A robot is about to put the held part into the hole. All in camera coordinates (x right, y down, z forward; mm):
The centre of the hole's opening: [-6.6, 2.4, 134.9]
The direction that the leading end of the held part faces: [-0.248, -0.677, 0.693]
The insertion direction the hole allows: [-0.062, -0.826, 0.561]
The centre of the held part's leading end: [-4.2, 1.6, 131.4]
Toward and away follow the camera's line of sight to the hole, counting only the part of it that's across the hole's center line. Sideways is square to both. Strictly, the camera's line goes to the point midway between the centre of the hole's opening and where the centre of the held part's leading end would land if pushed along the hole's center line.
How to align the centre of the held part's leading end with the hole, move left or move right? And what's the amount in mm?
2.3 mm left
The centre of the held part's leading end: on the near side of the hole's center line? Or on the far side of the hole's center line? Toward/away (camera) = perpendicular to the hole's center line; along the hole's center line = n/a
Near side
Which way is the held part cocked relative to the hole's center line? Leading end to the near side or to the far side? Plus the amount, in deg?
11 deg to the far side
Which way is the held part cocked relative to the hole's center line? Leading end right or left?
Left
